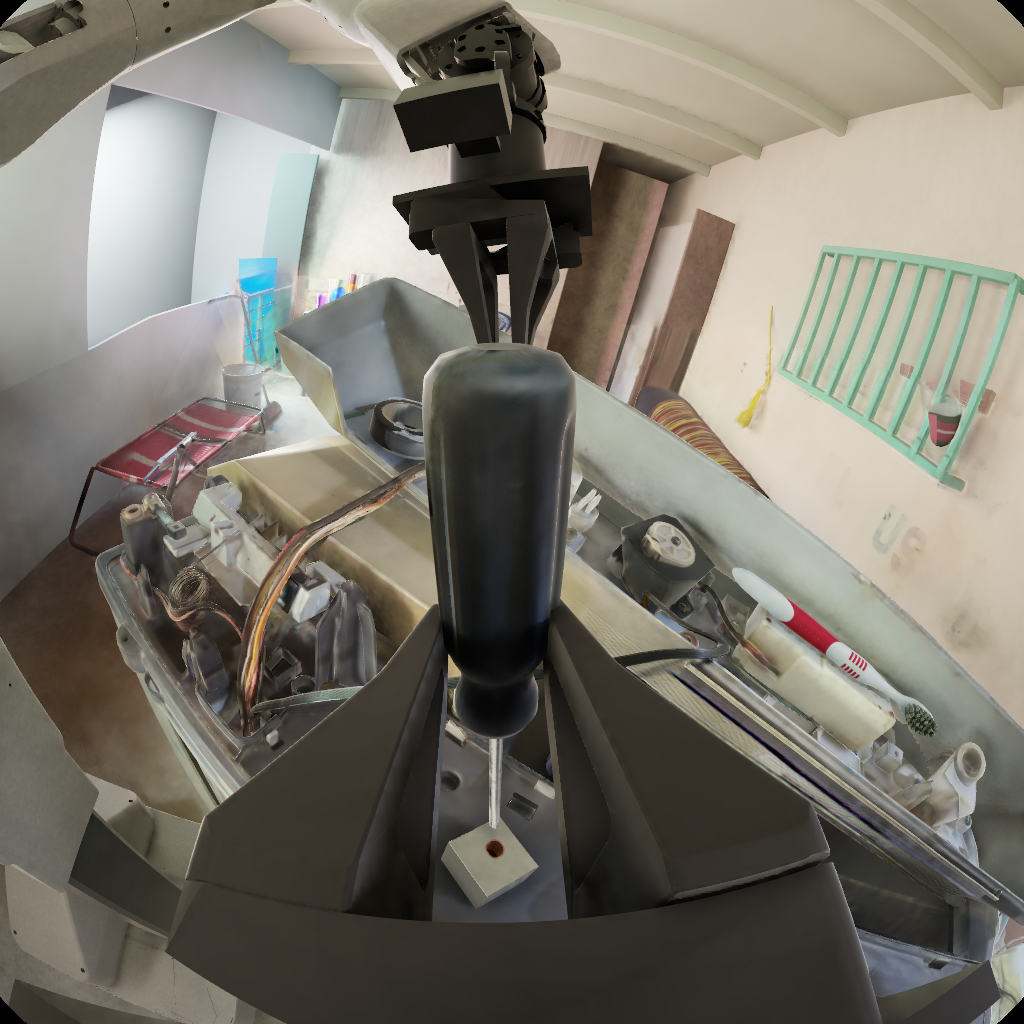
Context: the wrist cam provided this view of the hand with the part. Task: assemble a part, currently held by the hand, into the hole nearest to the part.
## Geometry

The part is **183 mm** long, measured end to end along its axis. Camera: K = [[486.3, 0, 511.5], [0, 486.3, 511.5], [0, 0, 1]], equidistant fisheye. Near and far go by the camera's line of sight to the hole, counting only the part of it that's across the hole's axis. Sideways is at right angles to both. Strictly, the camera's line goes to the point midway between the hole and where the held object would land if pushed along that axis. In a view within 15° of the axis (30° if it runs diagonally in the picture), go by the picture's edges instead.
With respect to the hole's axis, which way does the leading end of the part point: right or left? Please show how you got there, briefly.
Leading end at (494, 828)
50 mm back along its center line: (493, 773)
If it were straight, that would be at (525, 777)
The difference has a component of 29.2 px left
At about 2.98 px/mm, that's 29.2 / 2.98 = 9.8 mm
Its tail end leans asin(9.8 / 50) = 11° that way, so its leading end points right
So: Right

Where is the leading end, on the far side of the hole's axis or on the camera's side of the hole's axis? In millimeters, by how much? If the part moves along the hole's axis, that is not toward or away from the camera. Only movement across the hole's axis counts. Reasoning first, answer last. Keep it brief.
Leading end at (494, 828), hole at (494, 848)
Gap along the axis ≈ 0.7 mm
Pushed straight in, it lands at (493, 829)
Its miss has a component of 16.5 px away from the camera
Scale that way ≈ 2.14 px/mm
Offset = 16.5 / 2.14 = 7.7 mm
So: 7.7 mm to the far side
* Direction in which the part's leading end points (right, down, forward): [-0.02, 0.86, 0.50]
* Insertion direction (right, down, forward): [-0.24, 0.83, 0.50]
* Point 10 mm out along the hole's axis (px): (500, 841)
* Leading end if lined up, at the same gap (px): (495, 848)
